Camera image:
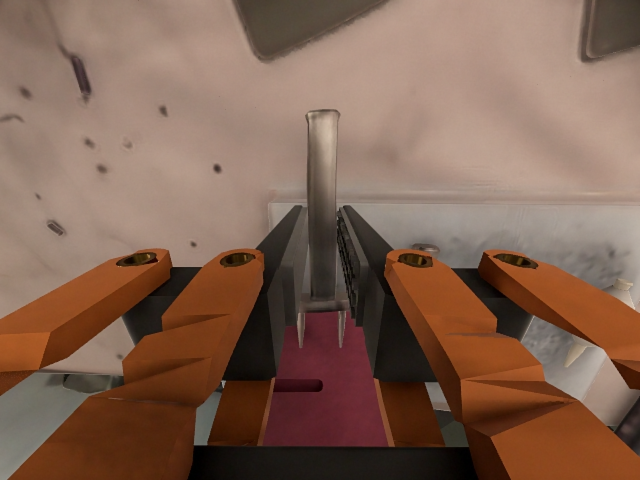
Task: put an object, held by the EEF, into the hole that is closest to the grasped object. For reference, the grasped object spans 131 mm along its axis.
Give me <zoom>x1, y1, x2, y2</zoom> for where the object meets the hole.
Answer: <zoom>150, 160, 470, 480</zoom>
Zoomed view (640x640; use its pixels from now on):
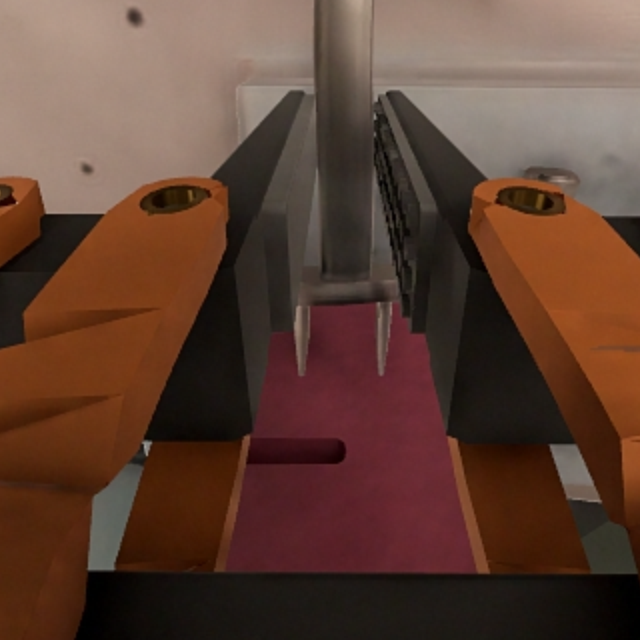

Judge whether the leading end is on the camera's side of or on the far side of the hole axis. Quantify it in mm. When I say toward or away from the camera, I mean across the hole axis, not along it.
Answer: far side, 15.8 mm

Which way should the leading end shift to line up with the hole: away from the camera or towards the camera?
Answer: towards

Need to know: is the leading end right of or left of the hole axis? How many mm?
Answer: right, 14.9 mm

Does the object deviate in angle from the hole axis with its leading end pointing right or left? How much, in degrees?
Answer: 0°

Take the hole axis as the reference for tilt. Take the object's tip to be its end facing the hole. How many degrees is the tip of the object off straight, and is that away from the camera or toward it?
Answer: 7°, toward the camera
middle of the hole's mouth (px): (291, 451)
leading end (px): (341, 374)
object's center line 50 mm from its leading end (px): (340, 219)
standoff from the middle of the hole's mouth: 9.6 mm
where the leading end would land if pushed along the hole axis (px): (341, 398)
